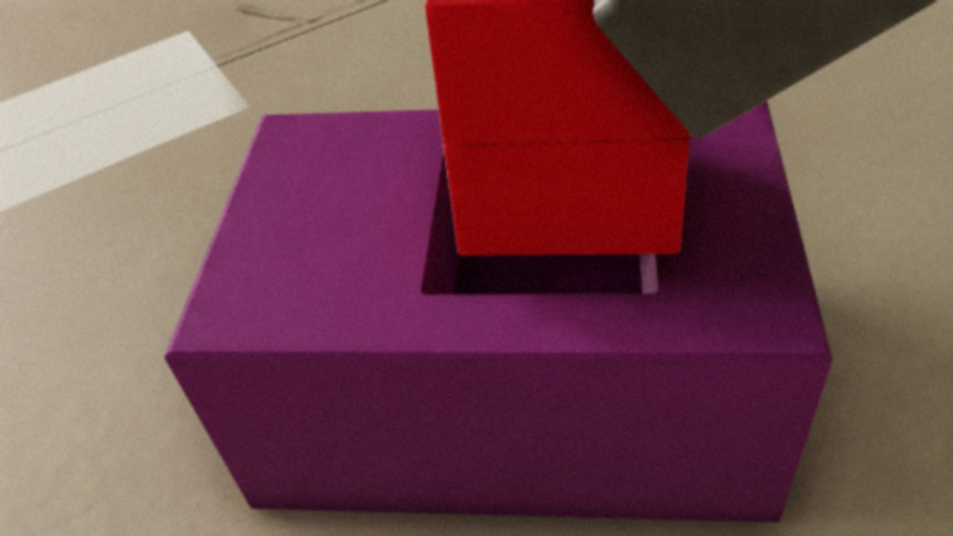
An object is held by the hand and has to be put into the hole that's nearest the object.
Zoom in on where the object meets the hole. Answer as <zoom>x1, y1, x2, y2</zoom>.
<zoom>290, 0, 780, 490</zoom>
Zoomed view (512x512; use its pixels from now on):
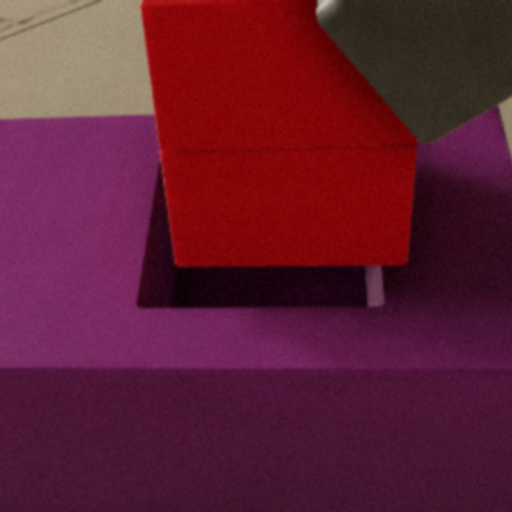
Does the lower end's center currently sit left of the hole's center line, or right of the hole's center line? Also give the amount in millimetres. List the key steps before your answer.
Lower end at (290, 197), hole at (261, 222)
Gap along the axis ≈ 4.8 mm
Pushed straight in, it lands at (291, 221)
Its miss has a component of 30.1 px right
Scale that way ≈ 6.52 px/mm
Offset = 30.1 / 6.52 = 4.6 mm
So: 4.6 mm right
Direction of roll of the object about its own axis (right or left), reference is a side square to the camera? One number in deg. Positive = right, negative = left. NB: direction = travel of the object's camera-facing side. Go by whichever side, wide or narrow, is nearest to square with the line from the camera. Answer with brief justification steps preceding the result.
Across its lower end, its midline runs from (185, 199) to (399, 195)
Square to the camera, that would run from (185, 201) to (398, 194)
So it's rolled about 2° left
So: -2
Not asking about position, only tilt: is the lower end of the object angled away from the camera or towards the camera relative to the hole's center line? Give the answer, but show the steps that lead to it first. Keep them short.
If it were straight, the object would be seen about 49° from end-on
It's seen about 54° from end-on
Its top leans 54 - 49 = 5° away from the camera, so its lower end points towards the camera
So: Towards
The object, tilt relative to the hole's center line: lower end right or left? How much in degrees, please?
0°
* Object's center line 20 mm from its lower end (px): (288, 78)
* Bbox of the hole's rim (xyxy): [135, 148, 384, 308]
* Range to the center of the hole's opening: 14.1 cm
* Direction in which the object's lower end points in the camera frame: [0.09, 0.75, 0.66]
